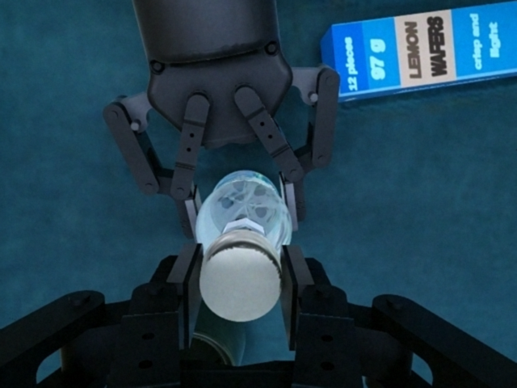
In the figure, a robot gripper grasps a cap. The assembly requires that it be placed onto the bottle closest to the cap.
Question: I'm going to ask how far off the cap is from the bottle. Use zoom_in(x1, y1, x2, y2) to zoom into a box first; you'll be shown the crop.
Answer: zoom_in(170, 160, 320, 310)
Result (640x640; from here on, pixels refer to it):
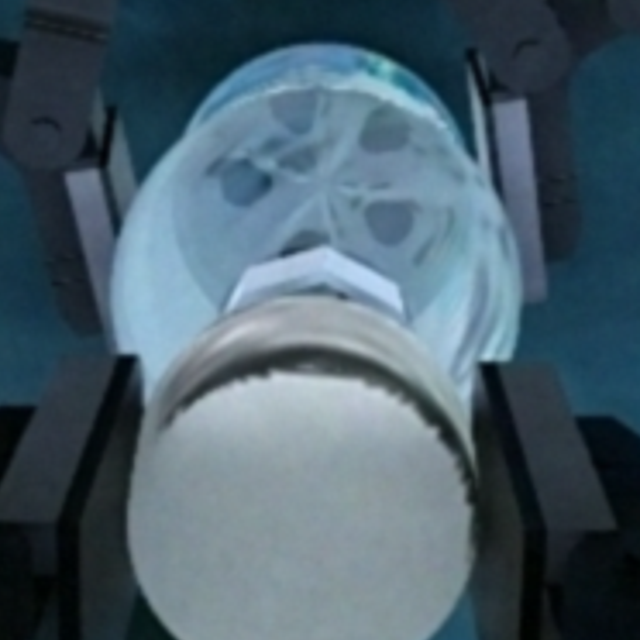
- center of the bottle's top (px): [312, 380]
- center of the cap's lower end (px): [305, 444]
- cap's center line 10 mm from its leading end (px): [305, 488]
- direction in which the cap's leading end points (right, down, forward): [-0.03, -0.22, 0.98]
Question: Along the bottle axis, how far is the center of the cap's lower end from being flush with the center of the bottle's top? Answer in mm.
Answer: Unclear from nearly end-on: about 18 to 38 mm. A side view would help.
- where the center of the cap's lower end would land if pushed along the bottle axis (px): [311, 357]
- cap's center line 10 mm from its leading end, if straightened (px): [303, 477]
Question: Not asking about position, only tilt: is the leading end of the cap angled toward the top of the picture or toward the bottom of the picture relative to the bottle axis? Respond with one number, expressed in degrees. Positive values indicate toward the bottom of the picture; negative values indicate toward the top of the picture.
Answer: -6
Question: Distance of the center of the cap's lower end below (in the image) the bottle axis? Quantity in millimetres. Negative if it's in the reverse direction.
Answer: -2.6
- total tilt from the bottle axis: 6°
